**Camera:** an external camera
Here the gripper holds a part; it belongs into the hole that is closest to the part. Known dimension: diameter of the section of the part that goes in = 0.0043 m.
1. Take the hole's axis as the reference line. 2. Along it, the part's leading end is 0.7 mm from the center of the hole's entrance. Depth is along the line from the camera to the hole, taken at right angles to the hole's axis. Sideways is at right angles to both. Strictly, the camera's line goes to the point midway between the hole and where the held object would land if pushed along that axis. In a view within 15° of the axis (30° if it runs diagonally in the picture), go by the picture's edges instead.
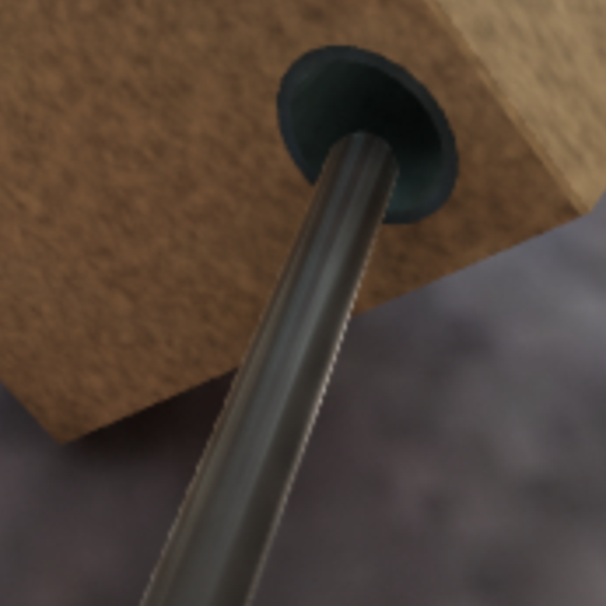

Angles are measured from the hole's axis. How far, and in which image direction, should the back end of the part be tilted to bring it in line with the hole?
13° to the left

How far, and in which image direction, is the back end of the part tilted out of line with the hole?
13° to the right

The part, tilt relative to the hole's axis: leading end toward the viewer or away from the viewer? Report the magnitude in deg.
8° away
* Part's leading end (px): (367, 154)
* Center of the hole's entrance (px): (365, 138)
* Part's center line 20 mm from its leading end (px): (272, 403)
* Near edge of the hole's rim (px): (409, 89)
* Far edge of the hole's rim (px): (325, 184)
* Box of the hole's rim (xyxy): [290, 60, 443, 212]
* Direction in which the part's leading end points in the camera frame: [0.23, -0.70, 0.68]
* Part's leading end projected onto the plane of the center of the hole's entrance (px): (373, 147)
